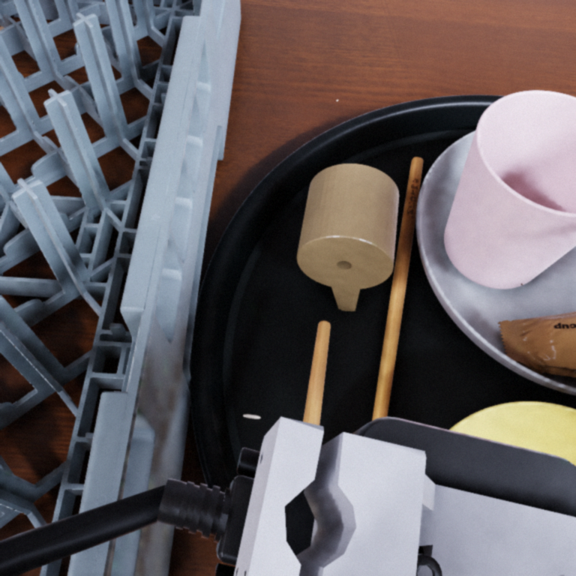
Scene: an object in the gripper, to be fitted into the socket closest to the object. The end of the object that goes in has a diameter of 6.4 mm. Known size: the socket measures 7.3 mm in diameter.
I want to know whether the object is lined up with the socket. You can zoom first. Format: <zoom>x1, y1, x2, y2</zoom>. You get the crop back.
<zoom>270, 230, 430, 390</zoom>
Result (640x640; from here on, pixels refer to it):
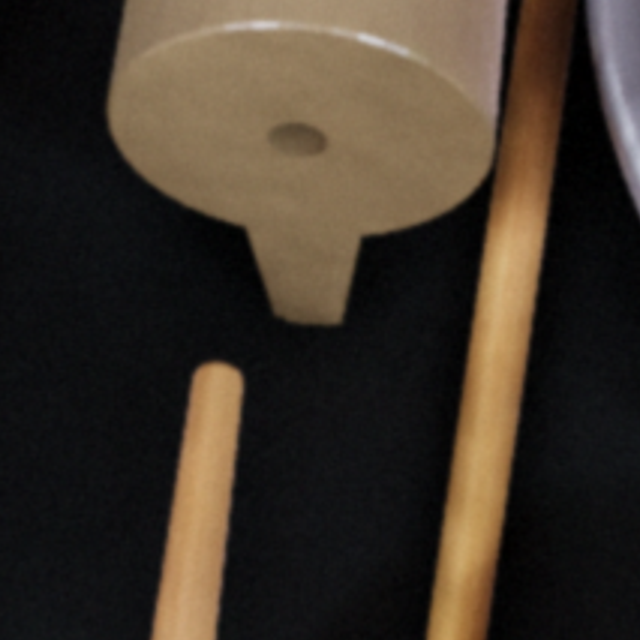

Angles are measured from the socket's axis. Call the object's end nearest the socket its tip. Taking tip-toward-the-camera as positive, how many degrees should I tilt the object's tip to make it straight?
7.5 degrees

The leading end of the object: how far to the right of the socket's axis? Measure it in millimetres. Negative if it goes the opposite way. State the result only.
-5.2

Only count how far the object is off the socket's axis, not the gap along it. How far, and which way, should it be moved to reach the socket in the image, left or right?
5.2 mm right
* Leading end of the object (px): (219, 371)
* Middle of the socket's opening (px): (297, 140)
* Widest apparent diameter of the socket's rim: 62 px
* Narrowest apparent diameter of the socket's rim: 33 px
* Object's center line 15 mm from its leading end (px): (203, 487)
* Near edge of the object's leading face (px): (220, 358)
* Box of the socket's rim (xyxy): [266, 123, 328, 156]
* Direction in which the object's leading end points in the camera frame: [0.15, -0.79, 0.60]
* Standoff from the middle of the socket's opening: 33.0 mm
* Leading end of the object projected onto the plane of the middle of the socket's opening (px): (255, 123)
